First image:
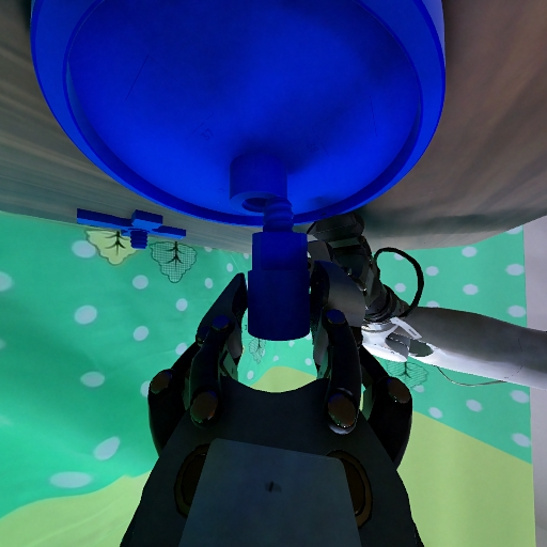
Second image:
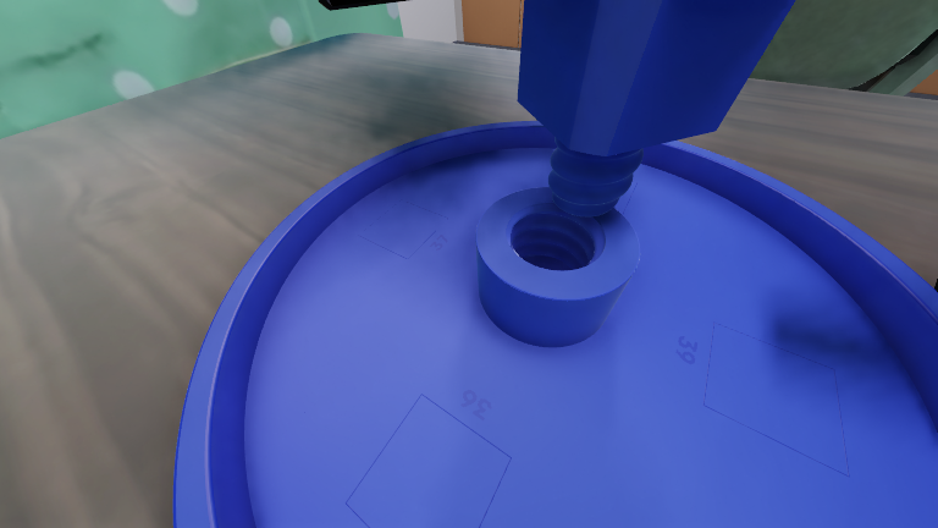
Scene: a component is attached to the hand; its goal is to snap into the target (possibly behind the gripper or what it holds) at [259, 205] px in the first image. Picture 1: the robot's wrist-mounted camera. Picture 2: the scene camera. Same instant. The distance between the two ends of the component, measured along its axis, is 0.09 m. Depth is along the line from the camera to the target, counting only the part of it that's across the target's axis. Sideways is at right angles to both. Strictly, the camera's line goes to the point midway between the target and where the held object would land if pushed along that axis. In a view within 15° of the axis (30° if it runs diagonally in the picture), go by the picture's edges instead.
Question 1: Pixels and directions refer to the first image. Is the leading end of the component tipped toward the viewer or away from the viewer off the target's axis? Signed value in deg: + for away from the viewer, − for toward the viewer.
-1
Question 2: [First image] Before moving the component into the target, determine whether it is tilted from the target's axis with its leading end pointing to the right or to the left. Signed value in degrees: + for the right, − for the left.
0
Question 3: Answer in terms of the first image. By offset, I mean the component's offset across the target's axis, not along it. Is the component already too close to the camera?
Yes
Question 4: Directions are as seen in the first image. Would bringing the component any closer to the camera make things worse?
Yes
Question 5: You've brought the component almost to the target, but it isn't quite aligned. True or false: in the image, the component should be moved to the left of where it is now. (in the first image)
True
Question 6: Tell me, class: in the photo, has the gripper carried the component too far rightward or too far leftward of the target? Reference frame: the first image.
It has carried it too far rightward.
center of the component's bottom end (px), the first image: (277,201)
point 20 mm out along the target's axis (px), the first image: (259,232)
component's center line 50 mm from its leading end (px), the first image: (278,272)
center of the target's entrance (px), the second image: (555,233)
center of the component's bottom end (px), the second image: (581,200)
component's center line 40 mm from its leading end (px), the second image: (632,33)
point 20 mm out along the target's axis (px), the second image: (570,168)
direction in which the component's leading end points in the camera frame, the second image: [0.05, 0.64, 0.77]
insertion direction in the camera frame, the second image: [0.06, 0.65, 0.76]
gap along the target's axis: 0.7 mm
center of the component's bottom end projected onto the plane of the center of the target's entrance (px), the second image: (581,202)
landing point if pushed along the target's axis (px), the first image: (277,201)
